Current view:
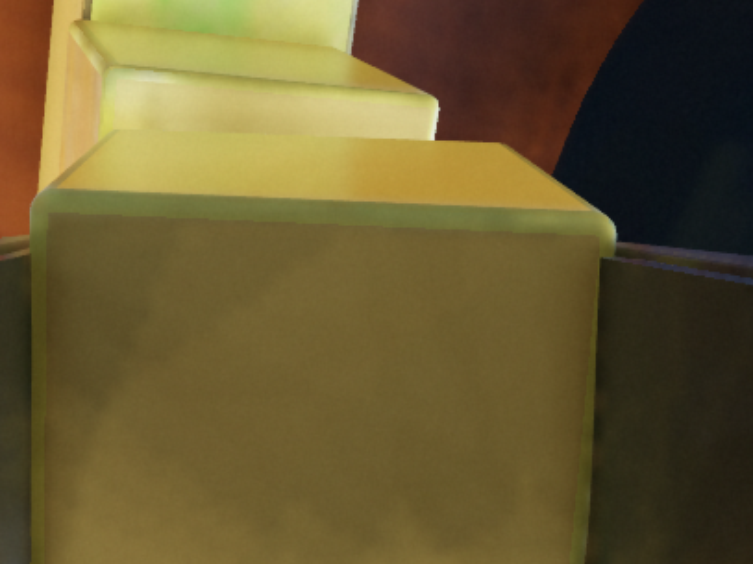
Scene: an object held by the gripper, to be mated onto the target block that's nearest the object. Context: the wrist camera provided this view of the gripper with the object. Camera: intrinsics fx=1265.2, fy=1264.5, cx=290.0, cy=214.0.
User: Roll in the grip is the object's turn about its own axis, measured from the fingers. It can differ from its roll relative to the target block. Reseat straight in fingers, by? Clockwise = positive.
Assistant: -2°
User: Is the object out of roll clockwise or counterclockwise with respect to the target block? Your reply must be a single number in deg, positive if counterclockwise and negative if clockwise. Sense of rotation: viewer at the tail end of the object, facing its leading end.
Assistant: +4
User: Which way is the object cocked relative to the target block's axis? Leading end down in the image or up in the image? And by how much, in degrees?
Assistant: Down, 6 deg
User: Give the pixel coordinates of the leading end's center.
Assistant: x=302, y=325
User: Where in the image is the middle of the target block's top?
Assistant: x=259, y=261
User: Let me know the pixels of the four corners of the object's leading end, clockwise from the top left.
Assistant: x=104, y=122, x=518, y=142, x=486, y=517, x=95, y=500
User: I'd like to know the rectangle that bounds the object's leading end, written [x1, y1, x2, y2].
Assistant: [95, 122, 518, 517]
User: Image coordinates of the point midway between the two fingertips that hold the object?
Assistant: x=285, y=294
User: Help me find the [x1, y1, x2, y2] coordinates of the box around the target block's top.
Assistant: [70, 63, 446, 430]
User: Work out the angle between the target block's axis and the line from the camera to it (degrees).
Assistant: 23 deg
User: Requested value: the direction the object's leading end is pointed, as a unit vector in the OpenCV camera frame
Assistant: [-0.01, -0.18, 0.98]
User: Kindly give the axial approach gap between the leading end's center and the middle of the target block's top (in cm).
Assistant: 1.43 cm
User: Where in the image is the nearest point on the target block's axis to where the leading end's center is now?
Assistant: x=306, y=320
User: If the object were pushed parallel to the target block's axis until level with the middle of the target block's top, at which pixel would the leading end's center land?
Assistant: x=255, y=265
